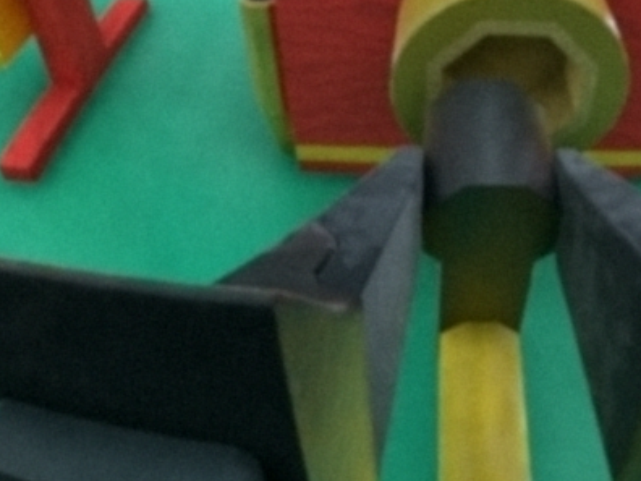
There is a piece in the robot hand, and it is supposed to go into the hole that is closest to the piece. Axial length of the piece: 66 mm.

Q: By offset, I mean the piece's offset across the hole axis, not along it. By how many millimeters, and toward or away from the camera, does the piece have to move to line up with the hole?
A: 1 mm toward the camera.

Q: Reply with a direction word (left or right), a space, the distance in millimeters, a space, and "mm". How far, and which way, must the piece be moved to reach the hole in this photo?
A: right 6 mm
